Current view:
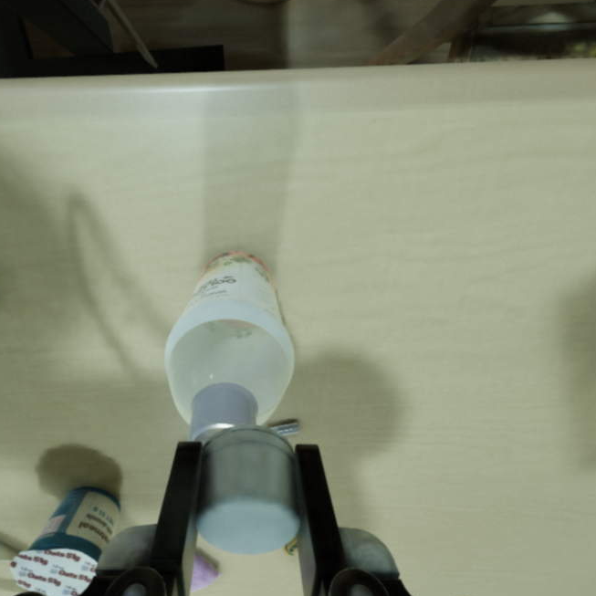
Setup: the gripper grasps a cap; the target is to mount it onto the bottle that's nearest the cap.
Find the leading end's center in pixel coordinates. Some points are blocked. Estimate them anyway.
(247, 456)
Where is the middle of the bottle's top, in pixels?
(222, 452)
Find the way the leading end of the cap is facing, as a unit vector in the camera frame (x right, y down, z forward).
[0.00, -0.52, 0.85]
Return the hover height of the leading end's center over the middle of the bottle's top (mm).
4
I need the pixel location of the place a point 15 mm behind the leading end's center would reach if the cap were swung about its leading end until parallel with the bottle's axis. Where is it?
(247, 494)
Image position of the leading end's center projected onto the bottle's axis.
(221, 459)
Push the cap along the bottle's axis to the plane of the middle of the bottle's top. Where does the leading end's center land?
(246, 448)
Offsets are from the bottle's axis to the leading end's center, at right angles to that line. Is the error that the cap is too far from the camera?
No
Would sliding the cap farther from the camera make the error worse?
No
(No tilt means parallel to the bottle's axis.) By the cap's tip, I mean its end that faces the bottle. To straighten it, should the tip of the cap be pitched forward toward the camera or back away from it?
The tip should be pitched back away from the camera.
